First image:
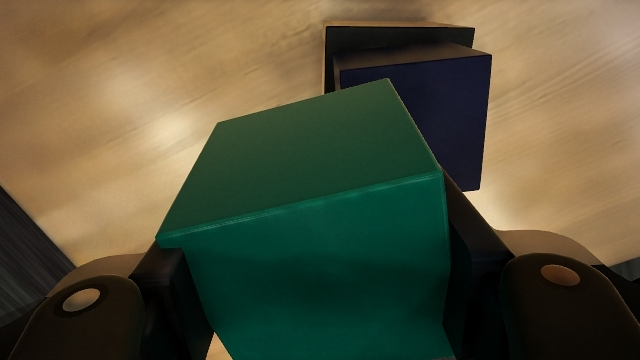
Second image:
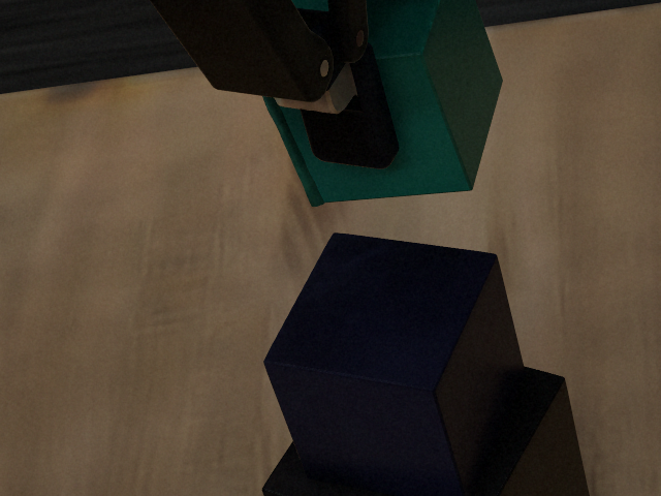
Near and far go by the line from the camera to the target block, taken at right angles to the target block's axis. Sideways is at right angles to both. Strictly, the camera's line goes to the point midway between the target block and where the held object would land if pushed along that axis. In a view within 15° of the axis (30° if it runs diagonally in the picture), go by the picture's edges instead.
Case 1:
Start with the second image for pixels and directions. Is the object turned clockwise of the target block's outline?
No.
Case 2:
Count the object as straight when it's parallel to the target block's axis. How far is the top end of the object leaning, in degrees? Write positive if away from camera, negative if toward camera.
+4°
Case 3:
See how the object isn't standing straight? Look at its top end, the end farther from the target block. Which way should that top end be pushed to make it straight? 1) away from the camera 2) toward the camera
2
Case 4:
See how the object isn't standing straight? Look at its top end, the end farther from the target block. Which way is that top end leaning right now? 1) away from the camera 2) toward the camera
1
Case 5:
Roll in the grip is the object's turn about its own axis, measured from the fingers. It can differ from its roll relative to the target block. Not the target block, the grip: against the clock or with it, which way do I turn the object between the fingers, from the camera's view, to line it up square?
with
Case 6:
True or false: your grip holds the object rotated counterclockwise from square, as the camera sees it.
True
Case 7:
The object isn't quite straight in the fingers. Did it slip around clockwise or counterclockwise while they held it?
It slipped around counterclockwise, 11 degrees.
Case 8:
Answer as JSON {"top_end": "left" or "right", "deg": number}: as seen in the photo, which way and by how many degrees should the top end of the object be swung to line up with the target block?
{"top_end": "right", "deg": 5}
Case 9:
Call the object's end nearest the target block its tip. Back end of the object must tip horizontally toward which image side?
Right
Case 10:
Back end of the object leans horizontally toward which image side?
Left
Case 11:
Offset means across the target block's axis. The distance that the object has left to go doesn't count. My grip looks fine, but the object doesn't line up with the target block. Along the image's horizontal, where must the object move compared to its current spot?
To the left of it.
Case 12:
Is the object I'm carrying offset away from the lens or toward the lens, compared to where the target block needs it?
It's offset away from the lens.
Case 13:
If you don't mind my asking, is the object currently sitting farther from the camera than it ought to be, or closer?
farther
